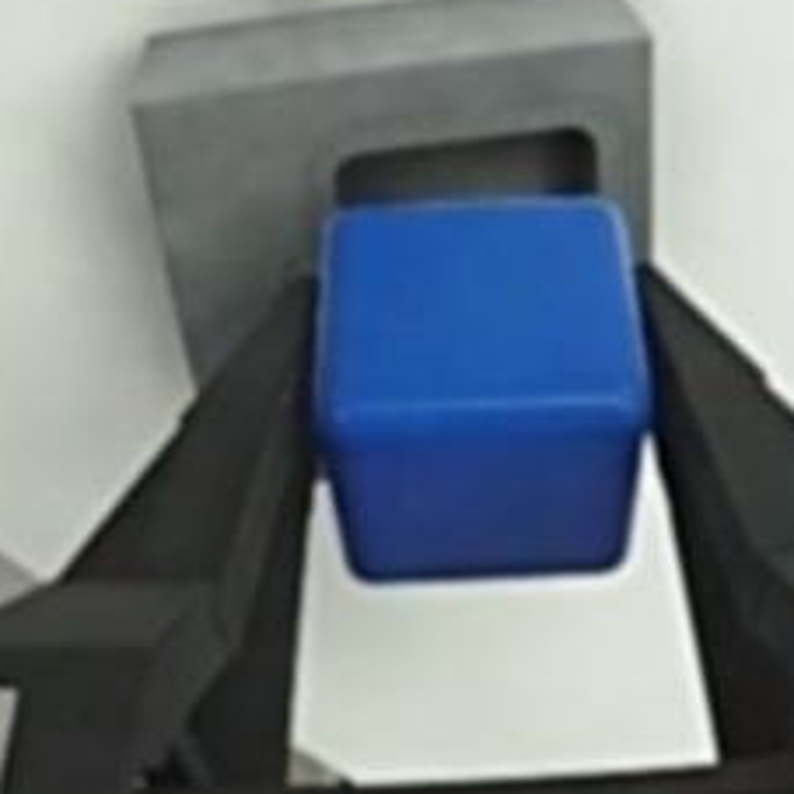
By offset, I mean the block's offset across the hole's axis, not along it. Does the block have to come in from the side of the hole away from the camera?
No
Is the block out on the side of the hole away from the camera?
No
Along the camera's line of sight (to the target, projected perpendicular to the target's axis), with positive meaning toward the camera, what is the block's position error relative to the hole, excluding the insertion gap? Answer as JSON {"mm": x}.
{"mm": 4.7}
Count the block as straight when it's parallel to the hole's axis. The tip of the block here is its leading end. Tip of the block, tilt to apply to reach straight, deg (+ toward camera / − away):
-14°
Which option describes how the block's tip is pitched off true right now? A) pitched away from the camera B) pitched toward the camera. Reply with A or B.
B
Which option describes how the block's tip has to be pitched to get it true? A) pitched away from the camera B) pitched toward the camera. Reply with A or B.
A
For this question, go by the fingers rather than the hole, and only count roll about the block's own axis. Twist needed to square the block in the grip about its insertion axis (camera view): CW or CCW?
CCW
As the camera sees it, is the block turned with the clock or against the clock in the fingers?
with
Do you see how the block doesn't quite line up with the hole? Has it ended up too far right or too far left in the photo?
It's ended up too far left.
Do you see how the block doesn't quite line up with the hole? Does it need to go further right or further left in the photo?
It needs to go further right.
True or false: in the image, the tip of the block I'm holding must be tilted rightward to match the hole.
False
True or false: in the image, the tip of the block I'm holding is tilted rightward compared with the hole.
True
